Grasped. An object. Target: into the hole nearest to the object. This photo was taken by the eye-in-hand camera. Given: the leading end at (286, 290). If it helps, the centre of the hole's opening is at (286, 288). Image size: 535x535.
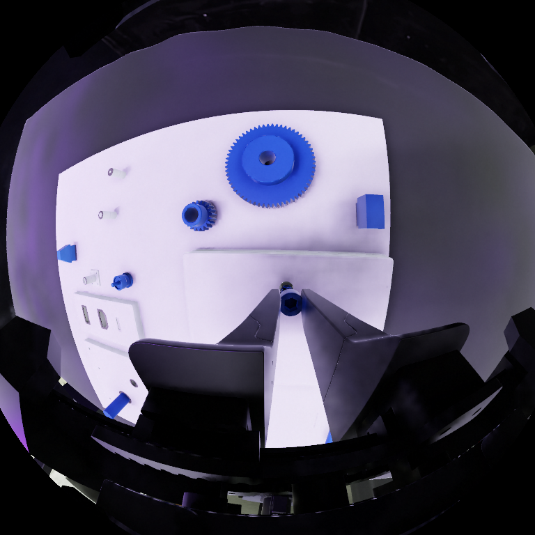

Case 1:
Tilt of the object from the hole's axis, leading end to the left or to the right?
Left

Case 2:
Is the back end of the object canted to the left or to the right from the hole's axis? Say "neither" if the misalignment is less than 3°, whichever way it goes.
Right

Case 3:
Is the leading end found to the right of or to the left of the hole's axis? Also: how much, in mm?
Right, 0.4 mm

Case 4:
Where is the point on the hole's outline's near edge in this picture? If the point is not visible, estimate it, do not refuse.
(287, 281)

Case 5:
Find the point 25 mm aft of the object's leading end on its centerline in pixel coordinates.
(289, 302)

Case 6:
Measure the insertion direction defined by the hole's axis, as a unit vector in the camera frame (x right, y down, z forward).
[0.12, -0.17, 0.98]

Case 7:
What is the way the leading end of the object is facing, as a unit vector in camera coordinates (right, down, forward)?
[0.02, -0.14, 0.99]

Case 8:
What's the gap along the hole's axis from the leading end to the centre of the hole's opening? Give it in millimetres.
5.8 mm

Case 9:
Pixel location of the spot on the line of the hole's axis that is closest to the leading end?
(286, 290)

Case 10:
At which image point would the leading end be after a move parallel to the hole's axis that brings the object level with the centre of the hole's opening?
(286, 288)

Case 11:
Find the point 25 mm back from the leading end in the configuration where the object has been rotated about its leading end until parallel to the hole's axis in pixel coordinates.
(285, 304)

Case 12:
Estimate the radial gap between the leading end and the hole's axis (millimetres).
0.4 mm
